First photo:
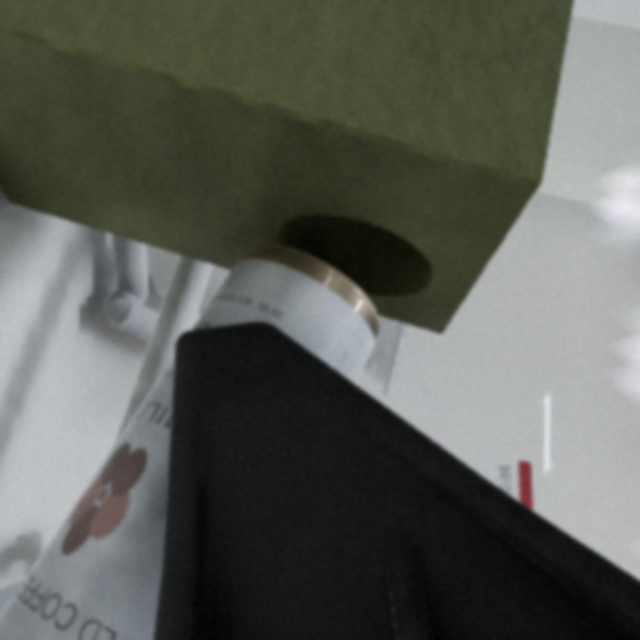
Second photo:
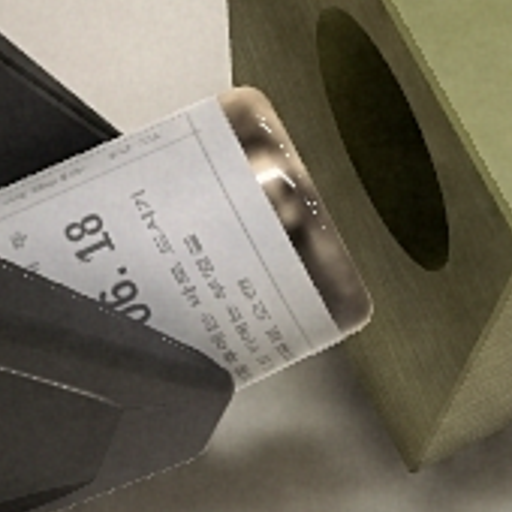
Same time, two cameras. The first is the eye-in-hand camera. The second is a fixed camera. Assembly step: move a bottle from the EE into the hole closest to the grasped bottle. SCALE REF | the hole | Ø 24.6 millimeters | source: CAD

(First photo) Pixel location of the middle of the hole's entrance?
[354, 258]
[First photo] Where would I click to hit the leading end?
[314, 288]
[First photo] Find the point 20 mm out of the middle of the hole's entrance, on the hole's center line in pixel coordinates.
[316, 380]
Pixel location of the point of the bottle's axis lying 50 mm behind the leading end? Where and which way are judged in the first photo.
[116, 621]
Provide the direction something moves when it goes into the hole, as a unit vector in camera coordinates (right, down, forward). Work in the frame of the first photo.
[0.28, -0.83, 0.49]
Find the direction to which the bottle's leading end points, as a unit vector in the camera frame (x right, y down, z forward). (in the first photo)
[0.46, -0.74, 0.49]
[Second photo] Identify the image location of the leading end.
[320, 201]
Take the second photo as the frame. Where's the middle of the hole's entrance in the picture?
[380, 144]
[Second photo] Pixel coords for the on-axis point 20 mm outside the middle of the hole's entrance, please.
[163, 228]
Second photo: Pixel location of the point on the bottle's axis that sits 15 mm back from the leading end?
[164, 274]
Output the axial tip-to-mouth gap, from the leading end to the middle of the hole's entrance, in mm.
6 mm
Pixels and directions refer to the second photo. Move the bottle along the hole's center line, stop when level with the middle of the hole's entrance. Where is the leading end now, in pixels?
[382, 176]
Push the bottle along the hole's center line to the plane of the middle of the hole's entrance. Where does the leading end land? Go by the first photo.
[325, 253]
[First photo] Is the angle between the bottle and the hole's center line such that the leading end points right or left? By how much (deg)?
Right, 12 degrees
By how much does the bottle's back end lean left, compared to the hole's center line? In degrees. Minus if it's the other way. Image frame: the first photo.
12
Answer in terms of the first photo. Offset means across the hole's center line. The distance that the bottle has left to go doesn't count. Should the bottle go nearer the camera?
Yes
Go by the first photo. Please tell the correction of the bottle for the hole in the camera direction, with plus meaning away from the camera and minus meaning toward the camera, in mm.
-1 mm
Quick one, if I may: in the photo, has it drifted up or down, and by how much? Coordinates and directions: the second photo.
Down, 3 mm
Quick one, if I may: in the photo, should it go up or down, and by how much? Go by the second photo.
Up, 3 mm
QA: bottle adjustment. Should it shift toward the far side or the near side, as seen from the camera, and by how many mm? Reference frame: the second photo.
Near side, 4 mm
